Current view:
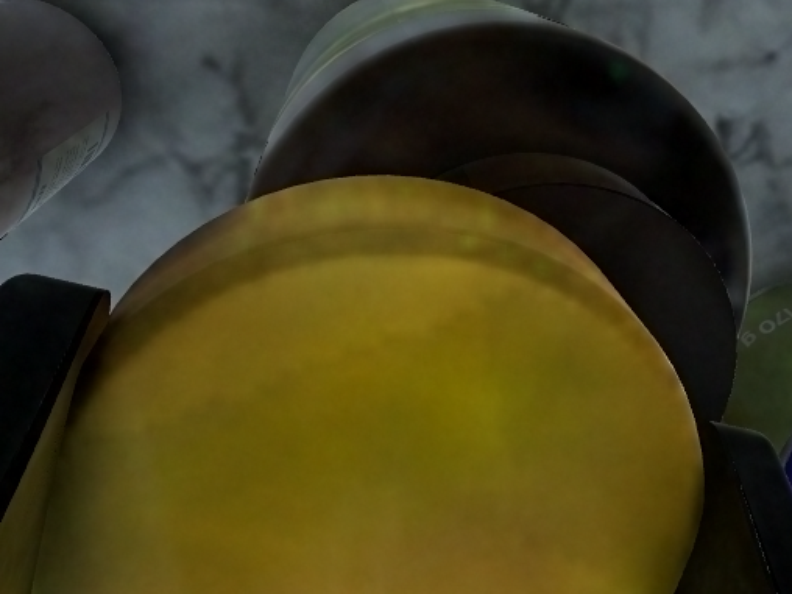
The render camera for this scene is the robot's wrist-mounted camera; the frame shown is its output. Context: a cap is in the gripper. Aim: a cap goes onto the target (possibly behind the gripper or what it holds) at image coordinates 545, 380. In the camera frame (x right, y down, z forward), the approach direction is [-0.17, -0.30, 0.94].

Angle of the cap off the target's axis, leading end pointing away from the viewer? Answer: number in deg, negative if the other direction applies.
-1

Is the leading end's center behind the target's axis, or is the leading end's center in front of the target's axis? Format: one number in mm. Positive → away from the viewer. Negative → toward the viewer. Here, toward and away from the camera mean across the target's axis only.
-7.7

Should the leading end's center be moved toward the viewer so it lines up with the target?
no

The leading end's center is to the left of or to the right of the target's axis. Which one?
left

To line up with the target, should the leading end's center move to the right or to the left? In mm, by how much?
19.1 mm right
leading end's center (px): [378, 449]
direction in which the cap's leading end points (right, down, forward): [-0.18, -0.31, 0.93]
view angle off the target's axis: 31°
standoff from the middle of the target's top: 16.2 mm
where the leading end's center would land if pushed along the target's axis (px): [373, 370]
